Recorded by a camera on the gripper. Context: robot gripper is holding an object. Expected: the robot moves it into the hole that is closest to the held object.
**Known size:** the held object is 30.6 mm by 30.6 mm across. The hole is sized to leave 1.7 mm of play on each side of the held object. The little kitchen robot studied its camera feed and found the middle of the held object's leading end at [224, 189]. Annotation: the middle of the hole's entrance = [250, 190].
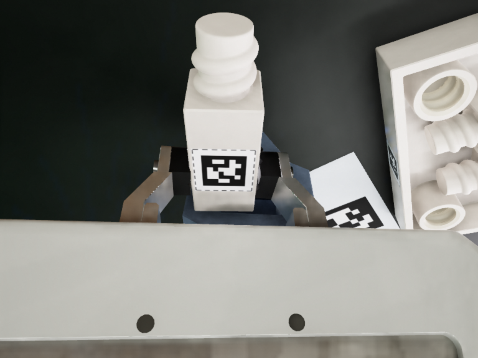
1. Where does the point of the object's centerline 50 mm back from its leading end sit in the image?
[224, 113]
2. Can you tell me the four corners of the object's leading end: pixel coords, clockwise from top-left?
[198, 168], [251, 169], [253, 212], [194, 211]
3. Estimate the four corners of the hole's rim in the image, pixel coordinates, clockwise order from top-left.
[222, 168], [280, 171], [283, 215], [217, 212]
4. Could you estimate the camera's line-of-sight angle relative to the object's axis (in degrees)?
40°
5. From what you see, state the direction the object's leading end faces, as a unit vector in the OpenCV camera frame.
[-0.03, 0.67, 0.74]
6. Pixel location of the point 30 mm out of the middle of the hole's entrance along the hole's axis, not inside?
[254, 146]
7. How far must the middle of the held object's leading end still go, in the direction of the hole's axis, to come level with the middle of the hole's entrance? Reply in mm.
3.0 mm
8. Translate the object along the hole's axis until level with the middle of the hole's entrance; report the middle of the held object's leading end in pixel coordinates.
[224, 193]
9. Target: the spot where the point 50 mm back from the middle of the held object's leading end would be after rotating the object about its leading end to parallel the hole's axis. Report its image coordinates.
[224, 107]
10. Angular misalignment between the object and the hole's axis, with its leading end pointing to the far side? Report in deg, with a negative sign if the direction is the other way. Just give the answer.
5
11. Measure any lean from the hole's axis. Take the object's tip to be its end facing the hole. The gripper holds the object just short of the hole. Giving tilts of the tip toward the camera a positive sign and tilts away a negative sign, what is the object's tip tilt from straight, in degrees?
-5°
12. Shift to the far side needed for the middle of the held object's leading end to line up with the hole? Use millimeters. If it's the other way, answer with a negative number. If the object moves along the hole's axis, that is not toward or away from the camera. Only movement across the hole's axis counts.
3.1
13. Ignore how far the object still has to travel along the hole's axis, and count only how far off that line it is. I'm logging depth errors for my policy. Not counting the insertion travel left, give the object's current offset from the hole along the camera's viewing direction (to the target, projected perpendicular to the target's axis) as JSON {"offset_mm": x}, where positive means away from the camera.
{"offset_mm": -3.1}
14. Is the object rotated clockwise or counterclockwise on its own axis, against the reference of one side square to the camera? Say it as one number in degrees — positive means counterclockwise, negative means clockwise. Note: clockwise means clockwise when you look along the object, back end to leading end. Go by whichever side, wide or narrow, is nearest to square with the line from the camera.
-1
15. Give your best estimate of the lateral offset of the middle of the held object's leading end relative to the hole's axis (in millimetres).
14.6 mm
